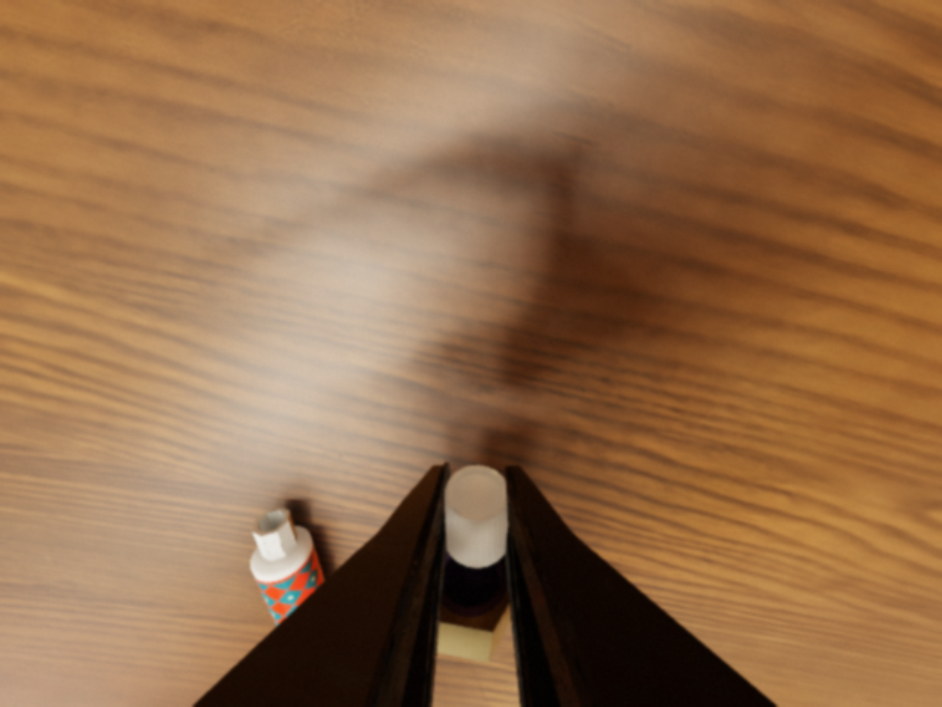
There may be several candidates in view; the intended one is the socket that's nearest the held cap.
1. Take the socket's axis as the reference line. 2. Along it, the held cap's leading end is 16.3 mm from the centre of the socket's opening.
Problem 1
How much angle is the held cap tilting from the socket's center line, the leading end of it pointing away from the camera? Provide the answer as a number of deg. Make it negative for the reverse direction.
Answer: -5
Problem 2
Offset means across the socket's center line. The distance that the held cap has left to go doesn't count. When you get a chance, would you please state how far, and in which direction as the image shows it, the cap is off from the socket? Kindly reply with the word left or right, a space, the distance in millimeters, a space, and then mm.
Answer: right 2 mm
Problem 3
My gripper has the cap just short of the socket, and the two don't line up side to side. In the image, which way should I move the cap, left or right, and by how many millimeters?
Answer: Left, 2 mm
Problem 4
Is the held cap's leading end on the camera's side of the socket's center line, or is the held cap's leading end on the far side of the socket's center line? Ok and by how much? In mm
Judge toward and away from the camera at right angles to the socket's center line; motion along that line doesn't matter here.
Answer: far side, 2 mm
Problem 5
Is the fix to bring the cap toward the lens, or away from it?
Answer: Toward the lens, 2 mm.
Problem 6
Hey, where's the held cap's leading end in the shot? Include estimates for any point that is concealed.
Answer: (476, 532)
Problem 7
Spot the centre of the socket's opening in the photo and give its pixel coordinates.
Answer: (469, 567)
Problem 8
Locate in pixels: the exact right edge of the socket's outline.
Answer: (501, 569)
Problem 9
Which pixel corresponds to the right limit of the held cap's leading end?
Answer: (510, 534)
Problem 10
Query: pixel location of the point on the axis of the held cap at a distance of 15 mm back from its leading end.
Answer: (477, 496)
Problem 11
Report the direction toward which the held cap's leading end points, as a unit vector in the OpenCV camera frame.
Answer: [0.00, 0.86, 0.50]
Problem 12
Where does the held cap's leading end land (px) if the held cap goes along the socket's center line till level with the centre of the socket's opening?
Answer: (475, 560)
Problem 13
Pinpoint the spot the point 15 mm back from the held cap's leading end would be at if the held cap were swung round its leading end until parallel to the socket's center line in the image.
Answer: (477, 501)
